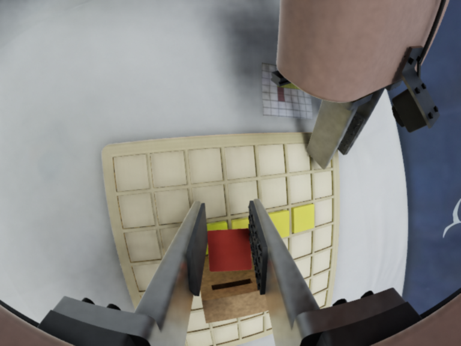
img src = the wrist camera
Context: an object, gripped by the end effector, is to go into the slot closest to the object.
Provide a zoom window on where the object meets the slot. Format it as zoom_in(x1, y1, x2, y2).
zoom_in(180, 210, 280, 310)
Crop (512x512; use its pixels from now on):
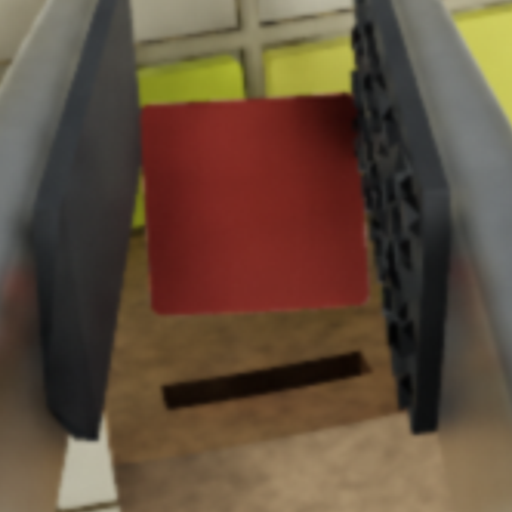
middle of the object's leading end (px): (261, 308)
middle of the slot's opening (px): (266, 381)
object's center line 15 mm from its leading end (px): (253, 185)
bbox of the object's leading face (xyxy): [150, 297, 370, 316]
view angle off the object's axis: 78 degrees
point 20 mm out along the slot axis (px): (253, 244)
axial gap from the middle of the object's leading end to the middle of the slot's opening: 13 mm
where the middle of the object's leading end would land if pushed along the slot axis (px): (269, 396)
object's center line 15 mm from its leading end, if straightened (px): (250, 195)

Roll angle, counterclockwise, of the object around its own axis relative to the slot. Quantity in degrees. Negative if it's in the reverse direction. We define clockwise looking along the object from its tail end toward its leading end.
-13

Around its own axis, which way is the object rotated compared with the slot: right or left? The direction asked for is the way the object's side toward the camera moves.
left

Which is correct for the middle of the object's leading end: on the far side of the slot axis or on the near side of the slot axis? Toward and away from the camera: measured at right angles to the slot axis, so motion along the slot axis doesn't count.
near side

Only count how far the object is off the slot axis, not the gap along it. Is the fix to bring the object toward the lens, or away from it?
Away from the lens, 4 mm.

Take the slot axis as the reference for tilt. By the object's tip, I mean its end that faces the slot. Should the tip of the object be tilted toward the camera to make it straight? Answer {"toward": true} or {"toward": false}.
{"toward": false}

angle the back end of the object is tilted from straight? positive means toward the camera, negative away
-18°
